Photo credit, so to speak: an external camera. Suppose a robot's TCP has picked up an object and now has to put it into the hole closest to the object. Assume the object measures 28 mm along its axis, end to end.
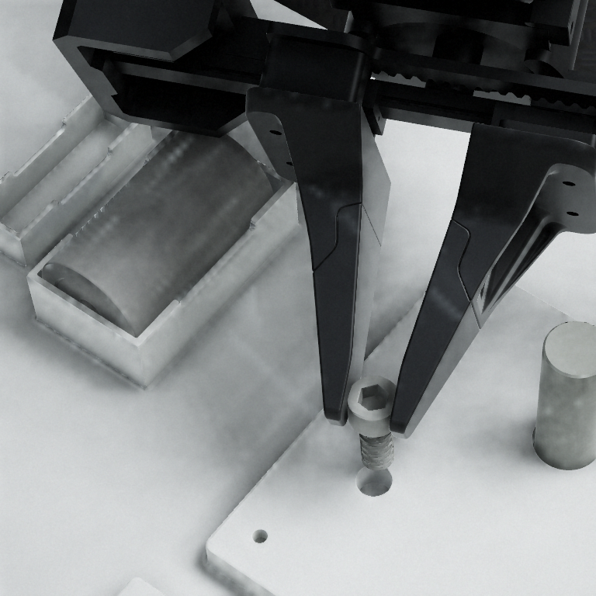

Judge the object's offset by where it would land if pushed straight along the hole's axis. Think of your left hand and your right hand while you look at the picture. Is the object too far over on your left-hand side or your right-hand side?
It's too far over on the right-hand side.
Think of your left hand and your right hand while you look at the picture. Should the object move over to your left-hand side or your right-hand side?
It should move over to the left-hand side.
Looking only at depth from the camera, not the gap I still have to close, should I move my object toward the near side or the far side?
Toward the near side.
